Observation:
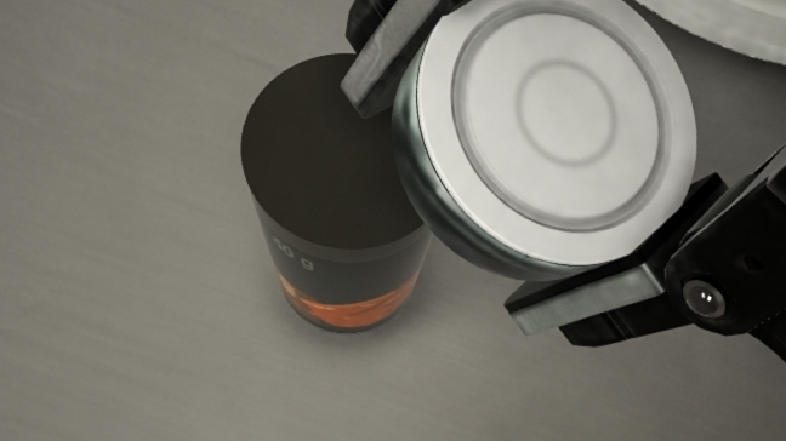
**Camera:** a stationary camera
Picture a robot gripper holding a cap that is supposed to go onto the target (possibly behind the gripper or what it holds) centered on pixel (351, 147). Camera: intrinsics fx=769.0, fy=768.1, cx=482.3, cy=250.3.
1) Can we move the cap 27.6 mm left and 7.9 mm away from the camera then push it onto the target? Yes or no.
No. Tilt the cap's rear end 12° left, pivoting on its leading end. Then make that move, and push it straight on.
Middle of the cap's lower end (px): [526, 144]
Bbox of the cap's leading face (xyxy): [391, 16, 645, 281]
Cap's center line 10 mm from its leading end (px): [558, 120]
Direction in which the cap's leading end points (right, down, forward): [-0.36, 0.20, 0.91]
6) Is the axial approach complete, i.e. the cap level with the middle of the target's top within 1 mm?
No
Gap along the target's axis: 35.8 mm
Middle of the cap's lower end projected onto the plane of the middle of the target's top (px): [483, 222]
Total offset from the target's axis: 28.7 mm
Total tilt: 12°
